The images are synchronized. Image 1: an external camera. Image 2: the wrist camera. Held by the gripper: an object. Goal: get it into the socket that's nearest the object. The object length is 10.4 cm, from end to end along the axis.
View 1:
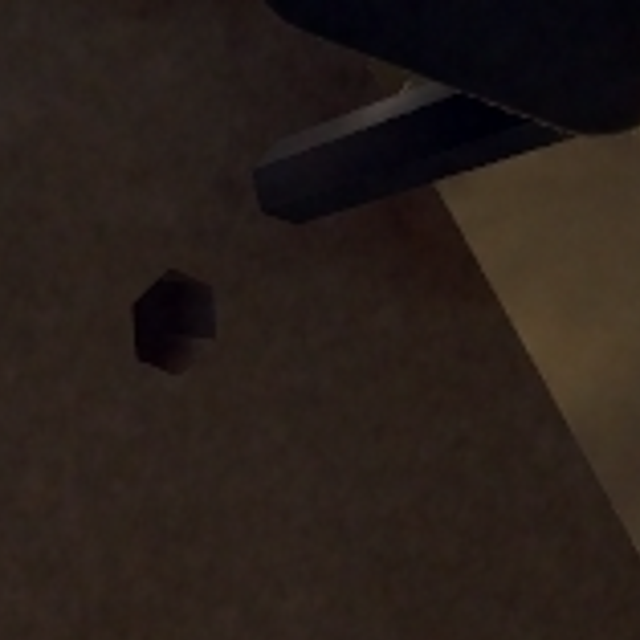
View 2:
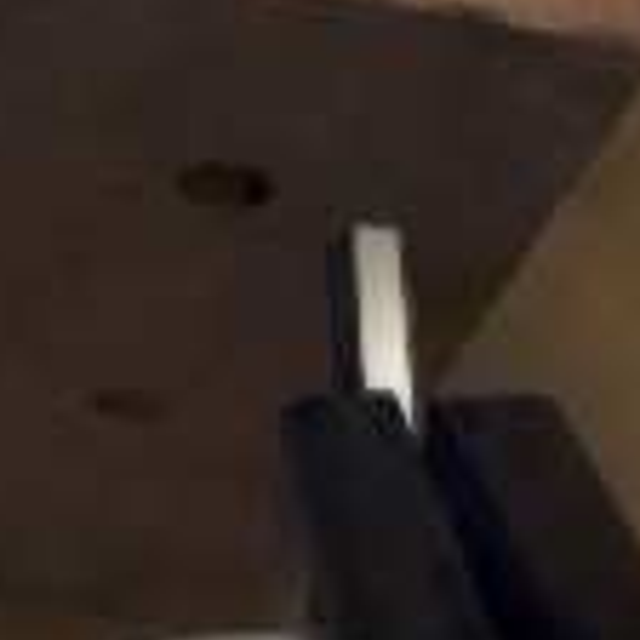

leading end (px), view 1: (284,184)
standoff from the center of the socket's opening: 4.4 mm
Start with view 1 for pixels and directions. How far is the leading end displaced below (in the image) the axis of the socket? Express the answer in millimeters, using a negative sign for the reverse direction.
-9.4
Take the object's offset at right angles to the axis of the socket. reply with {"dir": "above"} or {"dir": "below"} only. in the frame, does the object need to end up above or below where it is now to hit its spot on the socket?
{"dir": "below"}
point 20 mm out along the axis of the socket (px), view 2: (186,471)
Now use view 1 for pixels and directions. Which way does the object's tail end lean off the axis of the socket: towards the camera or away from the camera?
towards
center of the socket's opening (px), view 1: (174,323)
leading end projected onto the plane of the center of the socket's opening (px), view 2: (374,183)
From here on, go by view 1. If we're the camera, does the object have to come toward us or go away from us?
toward us
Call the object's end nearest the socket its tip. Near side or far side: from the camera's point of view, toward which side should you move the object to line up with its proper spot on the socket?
Near side
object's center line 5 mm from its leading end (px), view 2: (372,310)
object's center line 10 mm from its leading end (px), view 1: (384,149)
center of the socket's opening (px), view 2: (224,185)
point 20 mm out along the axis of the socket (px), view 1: (379,358)
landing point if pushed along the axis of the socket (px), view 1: (241,181)
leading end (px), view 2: (367,245)
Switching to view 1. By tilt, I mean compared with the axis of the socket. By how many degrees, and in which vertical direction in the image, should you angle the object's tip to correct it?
13° up
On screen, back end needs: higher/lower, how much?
Lower, 13°
